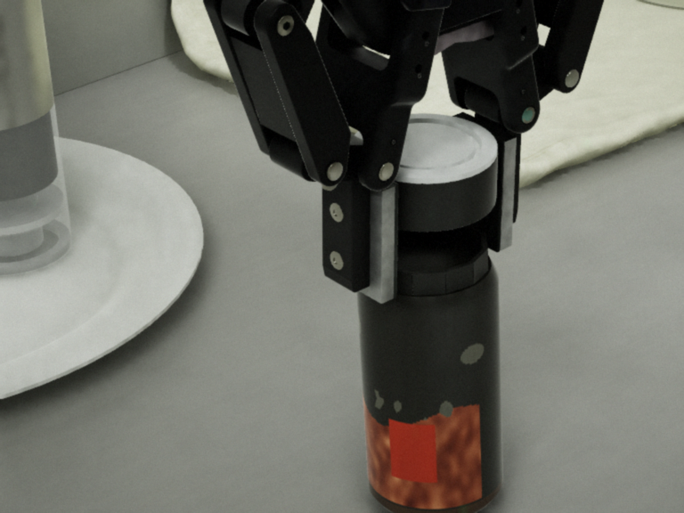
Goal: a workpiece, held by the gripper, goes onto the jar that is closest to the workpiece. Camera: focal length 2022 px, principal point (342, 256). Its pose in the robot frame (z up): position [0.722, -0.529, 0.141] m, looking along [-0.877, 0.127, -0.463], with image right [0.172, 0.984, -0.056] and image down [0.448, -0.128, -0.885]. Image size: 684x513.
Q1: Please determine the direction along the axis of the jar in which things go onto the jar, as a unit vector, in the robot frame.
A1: [0.00, 0.00, -1.00]

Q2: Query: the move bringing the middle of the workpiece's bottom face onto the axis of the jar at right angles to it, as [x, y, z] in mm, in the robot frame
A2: [4.4, -0.7, 0.0]

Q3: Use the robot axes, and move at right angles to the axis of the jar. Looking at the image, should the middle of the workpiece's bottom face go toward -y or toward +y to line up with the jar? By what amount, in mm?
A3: 0.7 mm -y

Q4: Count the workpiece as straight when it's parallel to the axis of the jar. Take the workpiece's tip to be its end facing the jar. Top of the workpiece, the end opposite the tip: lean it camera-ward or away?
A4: Away

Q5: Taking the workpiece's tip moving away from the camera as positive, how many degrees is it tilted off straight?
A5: 1.8°

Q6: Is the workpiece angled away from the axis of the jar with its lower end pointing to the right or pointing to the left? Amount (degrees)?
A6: 2.9 degrees left

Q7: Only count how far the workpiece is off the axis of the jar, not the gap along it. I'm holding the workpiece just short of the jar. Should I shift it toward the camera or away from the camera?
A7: I should shift it toward the camera.
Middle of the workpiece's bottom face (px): (423, 197)
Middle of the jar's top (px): (425, 244)
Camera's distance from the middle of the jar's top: 57.6 cm
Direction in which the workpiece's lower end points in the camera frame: [0.01, 0.87, 0.49]
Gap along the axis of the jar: 12.8 mm
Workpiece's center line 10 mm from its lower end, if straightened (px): (421, 165)
